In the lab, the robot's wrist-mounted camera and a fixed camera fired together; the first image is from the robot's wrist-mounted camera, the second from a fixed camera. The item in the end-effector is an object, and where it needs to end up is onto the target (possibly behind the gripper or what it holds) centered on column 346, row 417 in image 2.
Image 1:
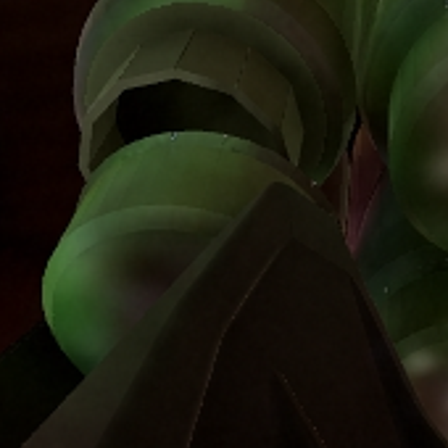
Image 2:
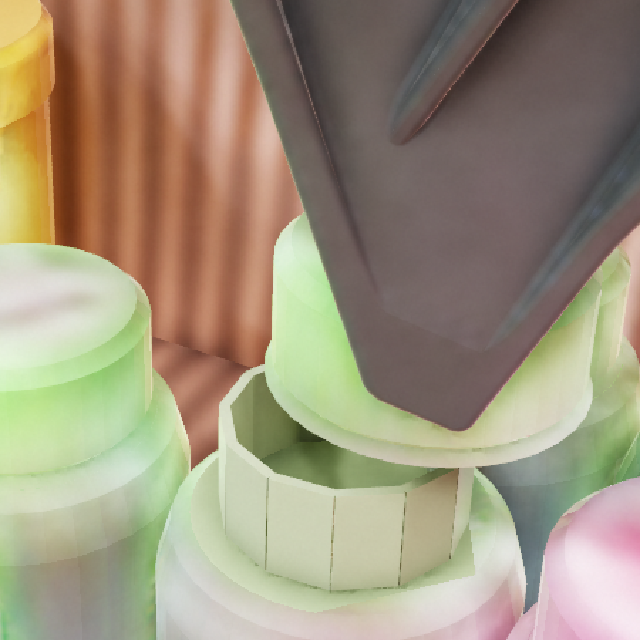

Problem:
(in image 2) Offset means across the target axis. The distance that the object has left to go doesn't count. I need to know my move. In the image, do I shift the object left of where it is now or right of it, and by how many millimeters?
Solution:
Left of it, 9.2 mm
